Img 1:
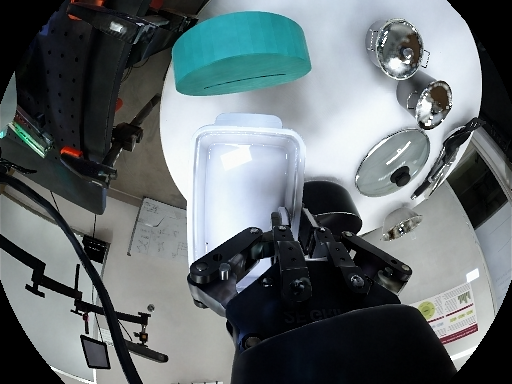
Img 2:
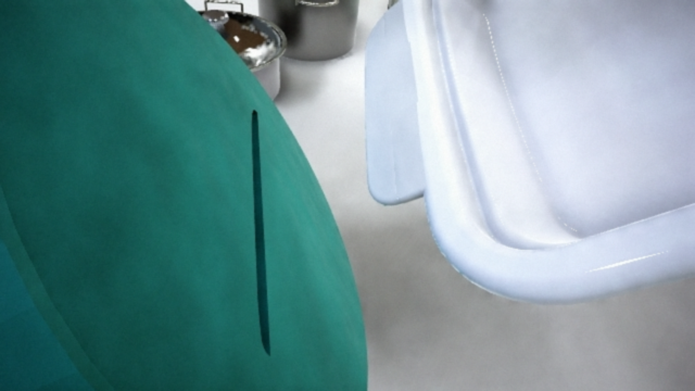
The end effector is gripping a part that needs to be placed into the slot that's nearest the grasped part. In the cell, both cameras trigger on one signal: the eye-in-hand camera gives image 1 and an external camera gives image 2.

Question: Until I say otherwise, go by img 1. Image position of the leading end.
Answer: (249, 113)

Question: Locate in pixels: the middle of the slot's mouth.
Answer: (243, 79)

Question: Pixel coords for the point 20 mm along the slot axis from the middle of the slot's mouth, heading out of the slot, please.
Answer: (247, 99)

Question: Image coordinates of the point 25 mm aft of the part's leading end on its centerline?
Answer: (246, 141)

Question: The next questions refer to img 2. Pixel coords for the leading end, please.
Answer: (365, 108)

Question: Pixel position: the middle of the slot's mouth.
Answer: (258, 199)

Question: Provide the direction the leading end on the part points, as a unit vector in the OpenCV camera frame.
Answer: [-0.76, 0.39, 0.51]

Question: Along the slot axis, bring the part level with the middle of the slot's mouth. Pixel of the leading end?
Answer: (234, 176)

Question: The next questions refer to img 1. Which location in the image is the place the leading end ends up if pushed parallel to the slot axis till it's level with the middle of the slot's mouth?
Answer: (243, 77)

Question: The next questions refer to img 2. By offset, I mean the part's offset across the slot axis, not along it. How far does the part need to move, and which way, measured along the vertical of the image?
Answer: 7.3 mm toward the bottom

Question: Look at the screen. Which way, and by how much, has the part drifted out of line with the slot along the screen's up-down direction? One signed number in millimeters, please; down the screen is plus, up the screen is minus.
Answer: -7.3 mm

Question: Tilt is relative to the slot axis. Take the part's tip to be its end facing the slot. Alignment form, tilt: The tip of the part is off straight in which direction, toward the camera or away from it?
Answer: The tip is off straight by 19° away from the camera.

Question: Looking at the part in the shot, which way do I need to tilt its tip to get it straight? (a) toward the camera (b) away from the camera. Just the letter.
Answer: a

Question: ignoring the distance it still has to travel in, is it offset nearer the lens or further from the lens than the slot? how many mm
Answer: nearer the lens, 5.8 mm
